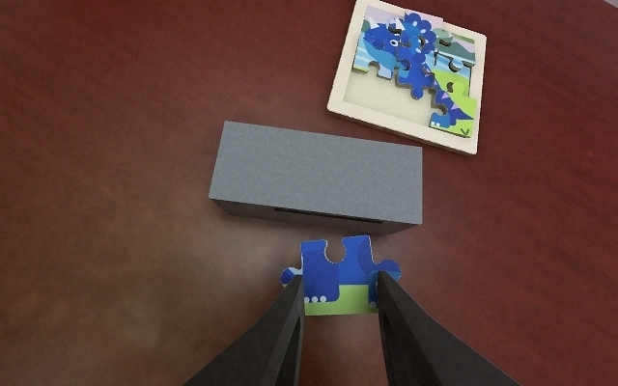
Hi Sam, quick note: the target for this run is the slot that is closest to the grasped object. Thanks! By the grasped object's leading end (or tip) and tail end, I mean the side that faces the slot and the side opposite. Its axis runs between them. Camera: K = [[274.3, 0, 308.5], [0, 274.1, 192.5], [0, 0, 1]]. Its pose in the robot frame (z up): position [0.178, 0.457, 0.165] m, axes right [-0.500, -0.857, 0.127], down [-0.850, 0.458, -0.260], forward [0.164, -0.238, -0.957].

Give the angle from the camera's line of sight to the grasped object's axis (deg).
83 degrees
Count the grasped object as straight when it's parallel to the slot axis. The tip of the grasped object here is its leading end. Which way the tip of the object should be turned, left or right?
It should be turned to the right.
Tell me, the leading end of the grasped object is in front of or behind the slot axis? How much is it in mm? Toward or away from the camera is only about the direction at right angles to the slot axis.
Can't tell exactly from this view: probably between 20 mm in front and 9 mm in front. A closer look or another angle would help.
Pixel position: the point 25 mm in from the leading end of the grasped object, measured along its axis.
(340, 302)
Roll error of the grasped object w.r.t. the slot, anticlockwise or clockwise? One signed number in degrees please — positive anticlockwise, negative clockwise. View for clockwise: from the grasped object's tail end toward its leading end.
+21
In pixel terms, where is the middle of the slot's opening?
(328, 216)
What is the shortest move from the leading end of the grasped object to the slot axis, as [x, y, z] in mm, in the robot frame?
[0.5, 0.6, -13.8]
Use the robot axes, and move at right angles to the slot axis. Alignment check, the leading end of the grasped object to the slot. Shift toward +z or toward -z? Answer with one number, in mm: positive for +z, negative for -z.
-14
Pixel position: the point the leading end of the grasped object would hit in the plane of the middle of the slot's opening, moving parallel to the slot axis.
(336, 210)
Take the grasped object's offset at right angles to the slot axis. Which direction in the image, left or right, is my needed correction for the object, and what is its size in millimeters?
Left, 3 mm
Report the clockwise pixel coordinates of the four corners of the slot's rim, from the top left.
(273, 207), (384, 221), (380, 223), (274, 210)
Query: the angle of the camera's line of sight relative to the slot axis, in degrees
78 degrees
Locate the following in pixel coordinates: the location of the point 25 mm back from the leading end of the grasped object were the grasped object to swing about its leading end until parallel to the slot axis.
(328, 301)
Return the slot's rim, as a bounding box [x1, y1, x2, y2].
[273, 207, 384, 223]
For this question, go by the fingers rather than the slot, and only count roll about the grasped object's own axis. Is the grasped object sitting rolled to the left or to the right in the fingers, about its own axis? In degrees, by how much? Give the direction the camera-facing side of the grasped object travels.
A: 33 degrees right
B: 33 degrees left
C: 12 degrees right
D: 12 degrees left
D
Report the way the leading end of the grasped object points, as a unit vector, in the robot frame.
[0.90, -0.44, -0.04]
